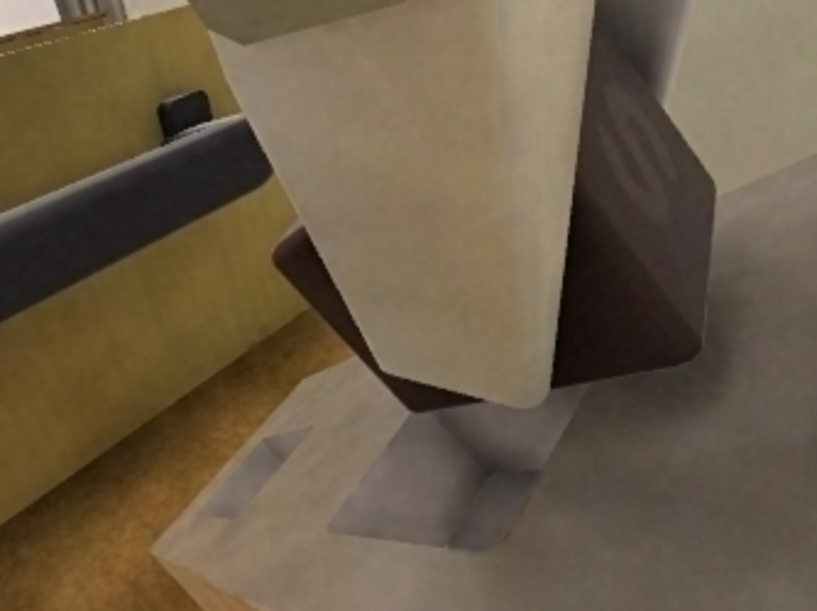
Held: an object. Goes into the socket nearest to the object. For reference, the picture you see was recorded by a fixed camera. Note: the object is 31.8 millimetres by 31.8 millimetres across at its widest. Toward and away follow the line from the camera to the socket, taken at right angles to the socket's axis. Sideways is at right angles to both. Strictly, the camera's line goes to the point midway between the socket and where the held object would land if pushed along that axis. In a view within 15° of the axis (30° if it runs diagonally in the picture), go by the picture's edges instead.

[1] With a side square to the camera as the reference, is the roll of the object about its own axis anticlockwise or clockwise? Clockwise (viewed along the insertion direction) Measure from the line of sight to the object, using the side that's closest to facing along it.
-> Clockwise
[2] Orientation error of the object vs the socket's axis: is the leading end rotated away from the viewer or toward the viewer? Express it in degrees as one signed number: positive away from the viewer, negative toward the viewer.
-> +9
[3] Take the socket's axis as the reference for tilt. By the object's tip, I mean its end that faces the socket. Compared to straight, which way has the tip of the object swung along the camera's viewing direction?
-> Away from the camera
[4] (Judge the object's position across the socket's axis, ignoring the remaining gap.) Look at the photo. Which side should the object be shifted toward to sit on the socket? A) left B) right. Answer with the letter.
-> A
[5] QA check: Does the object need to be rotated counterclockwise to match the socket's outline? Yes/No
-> No
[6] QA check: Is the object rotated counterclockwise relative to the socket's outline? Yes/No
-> Yes
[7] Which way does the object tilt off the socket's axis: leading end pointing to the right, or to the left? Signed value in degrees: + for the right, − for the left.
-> -1
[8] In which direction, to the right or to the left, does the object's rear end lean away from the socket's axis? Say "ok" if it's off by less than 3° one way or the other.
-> ok
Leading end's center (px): [553, 316]
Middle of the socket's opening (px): [447, 452]
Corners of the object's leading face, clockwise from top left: [473, 288], [723, 188], [710, 370], [411, 421]
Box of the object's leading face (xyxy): [411, 188, 723, 421]
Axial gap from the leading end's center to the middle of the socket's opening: 6.9 mm
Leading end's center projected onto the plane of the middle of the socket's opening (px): [589, 354]
